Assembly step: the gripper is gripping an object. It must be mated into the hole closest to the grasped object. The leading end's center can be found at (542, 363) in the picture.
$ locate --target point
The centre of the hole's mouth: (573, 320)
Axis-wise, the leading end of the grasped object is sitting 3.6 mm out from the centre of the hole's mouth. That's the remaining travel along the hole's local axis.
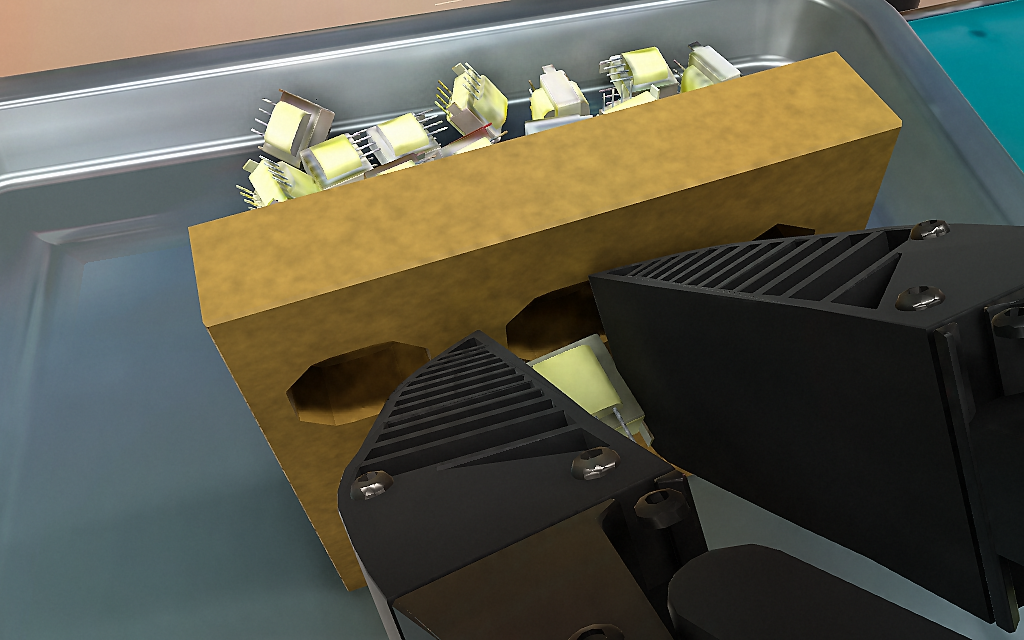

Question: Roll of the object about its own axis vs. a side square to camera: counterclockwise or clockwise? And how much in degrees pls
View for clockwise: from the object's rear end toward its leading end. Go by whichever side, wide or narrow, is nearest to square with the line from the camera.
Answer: 15° clockwise

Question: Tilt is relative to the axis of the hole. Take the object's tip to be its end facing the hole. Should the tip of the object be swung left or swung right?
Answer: It should be swung right.

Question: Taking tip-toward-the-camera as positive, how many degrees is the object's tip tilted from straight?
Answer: 12 degrees

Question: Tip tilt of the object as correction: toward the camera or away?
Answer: As correction, the tip should be tilted 12° away from the camera.

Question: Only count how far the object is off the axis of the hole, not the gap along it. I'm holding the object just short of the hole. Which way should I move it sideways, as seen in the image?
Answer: Right.

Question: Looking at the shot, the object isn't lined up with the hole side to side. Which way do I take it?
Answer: Right

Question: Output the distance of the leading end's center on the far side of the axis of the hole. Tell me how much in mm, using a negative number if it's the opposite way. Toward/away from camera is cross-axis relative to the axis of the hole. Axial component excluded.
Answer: +2

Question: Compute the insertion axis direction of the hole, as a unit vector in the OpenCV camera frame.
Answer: [-0.32, -0.74, 0.60]

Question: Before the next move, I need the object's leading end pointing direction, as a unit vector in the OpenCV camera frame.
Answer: [-0.43, -0.80, 0.42]

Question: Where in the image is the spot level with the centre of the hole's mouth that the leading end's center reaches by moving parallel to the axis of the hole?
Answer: (534, 345)

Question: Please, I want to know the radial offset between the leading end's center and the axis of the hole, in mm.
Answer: 7
